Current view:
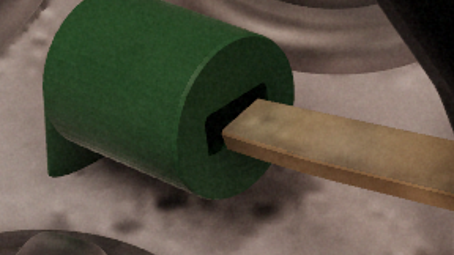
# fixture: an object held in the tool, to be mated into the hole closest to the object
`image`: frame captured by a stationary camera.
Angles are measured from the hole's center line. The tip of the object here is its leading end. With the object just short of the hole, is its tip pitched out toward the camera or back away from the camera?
Back away from the camera

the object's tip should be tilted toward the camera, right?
yes

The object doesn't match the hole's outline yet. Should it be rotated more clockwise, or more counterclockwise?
It should be rotated more clockwise.

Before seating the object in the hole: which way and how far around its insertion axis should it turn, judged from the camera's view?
clockwise 10°

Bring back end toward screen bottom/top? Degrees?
Toward screen bottom, 6°

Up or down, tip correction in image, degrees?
Up 6°
